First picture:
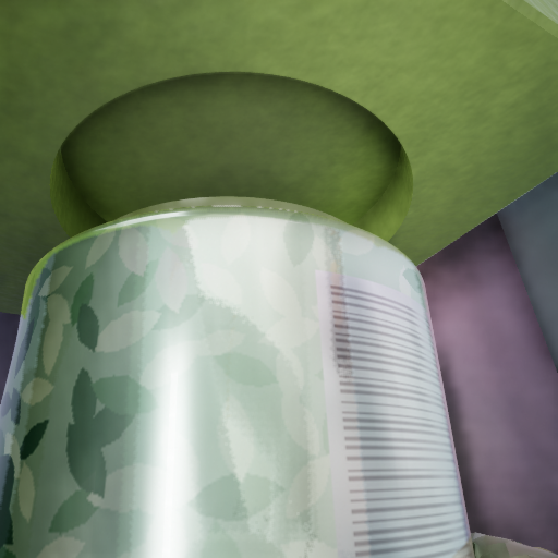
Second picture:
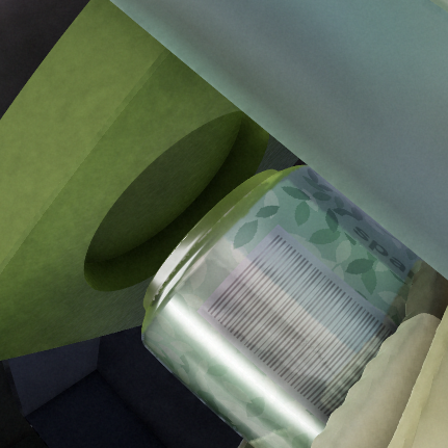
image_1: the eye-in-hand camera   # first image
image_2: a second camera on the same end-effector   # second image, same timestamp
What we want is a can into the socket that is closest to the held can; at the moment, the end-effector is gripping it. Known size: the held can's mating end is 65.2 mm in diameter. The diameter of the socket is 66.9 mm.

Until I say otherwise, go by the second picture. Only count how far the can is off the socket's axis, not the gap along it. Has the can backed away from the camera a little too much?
Yes

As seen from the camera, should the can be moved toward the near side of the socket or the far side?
near

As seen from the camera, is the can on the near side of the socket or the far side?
far

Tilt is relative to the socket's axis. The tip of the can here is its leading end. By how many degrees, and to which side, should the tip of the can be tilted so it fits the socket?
2° to the right

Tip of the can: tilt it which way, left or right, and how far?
2° to the right

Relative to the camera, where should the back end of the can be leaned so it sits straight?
Toward the camera

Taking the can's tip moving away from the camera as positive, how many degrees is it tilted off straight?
-4°

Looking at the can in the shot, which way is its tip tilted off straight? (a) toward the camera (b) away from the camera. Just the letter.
a

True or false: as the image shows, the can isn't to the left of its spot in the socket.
False
